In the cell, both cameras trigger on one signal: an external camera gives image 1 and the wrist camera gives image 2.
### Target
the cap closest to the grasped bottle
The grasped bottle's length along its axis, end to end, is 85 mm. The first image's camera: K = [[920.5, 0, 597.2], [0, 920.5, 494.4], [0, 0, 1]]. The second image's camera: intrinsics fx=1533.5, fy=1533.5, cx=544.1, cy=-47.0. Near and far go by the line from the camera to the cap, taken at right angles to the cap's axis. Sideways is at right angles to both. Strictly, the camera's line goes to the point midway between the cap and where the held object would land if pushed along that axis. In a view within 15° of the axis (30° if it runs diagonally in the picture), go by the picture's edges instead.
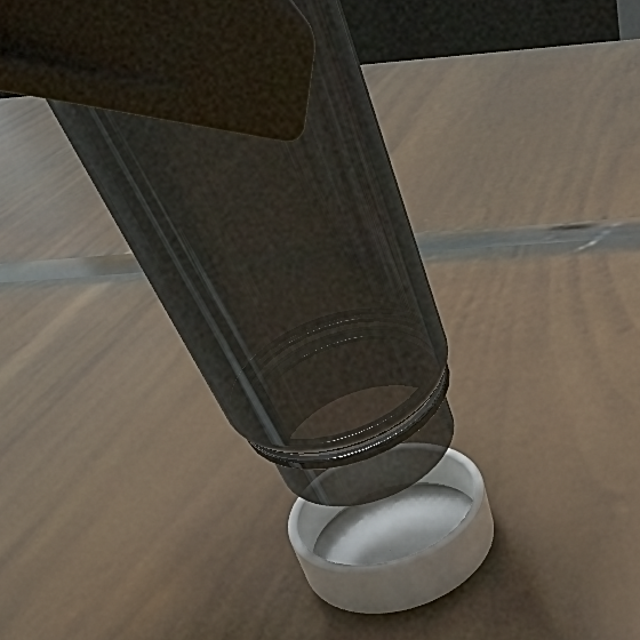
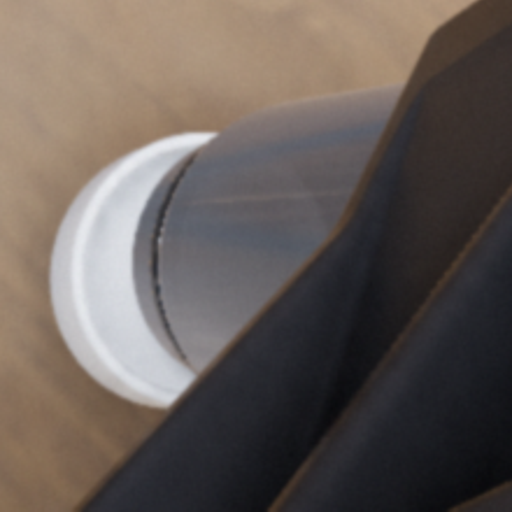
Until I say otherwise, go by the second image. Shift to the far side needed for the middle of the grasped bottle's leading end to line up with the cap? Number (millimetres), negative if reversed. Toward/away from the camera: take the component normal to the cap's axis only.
0
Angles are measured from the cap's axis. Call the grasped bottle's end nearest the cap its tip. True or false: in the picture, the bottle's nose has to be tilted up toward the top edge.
False
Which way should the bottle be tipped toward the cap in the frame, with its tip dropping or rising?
dropping
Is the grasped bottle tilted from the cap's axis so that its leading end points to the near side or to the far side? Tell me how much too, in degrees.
Near side, 2 degrees
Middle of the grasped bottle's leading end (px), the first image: (367, 442)
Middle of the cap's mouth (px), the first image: (386, 500)
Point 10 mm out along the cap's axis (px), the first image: (371, 457)
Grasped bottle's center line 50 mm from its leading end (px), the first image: (247, 166)
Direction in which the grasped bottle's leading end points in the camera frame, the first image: [0.14, 0.69, 0.71]
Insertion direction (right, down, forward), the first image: [0.11, 0.76, 0.64]
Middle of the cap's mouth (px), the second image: (209, 266)
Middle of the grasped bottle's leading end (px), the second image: (249, 256)
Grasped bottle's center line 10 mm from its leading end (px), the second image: (285, 256)
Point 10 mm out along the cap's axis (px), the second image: (237, 260)
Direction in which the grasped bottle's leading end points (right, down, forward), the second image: [-0.59, 0.15, 0.79]
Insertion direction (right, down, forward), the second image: [-0.54, 0.24, 0.81]
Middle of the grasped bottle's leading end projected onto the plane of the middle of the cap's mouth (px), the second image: (210, 265)
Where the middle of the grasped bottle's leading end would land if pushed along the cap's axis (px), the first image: (387, 500)
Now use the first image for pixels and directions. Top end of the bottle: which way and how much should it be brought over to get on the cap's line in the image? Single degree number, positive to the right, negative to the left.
4°
